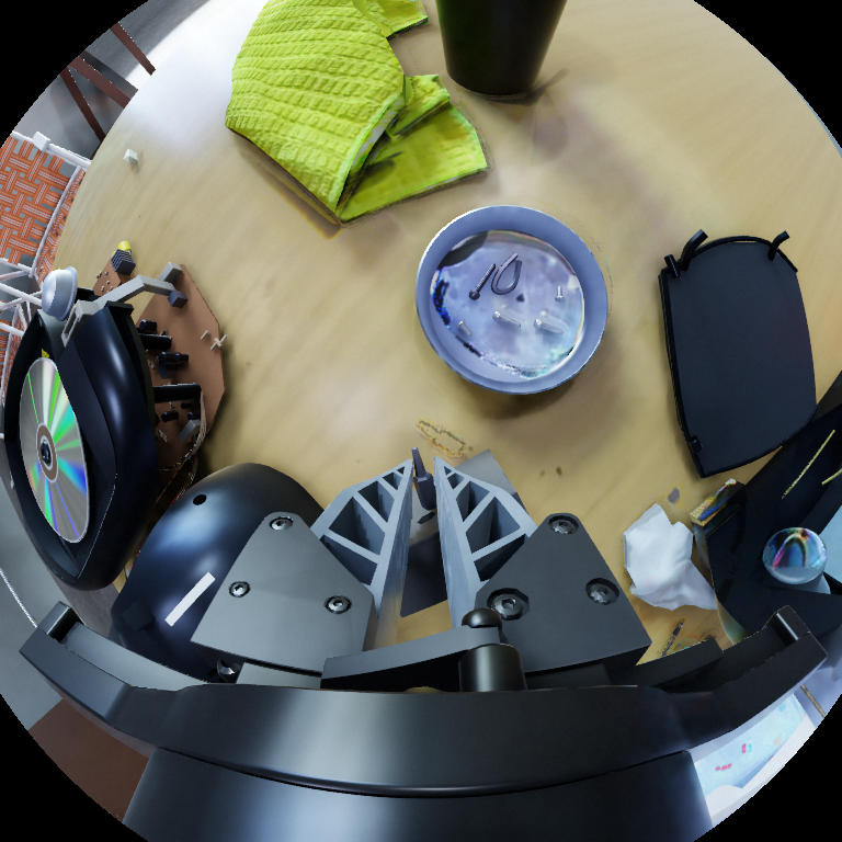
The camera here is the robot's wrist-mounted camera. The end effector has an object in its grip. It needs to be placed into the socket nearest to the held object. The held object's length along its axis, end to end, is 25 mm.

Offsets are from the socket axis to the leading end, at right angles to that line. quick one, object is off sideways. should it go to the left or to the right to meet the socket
to the left
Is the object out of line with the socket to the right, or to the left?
right
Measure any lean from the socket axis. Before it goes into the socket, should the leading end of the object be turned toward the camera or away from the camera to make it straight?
toward
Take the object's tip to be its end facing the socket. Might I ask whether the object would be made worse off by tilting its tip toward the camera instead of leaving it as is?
No
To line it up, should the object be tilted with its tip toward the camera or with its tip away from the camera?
Tilt it 16° with its tip toward the camera.
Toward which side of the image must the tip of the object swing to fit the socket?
Right
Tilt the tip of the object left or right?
Right
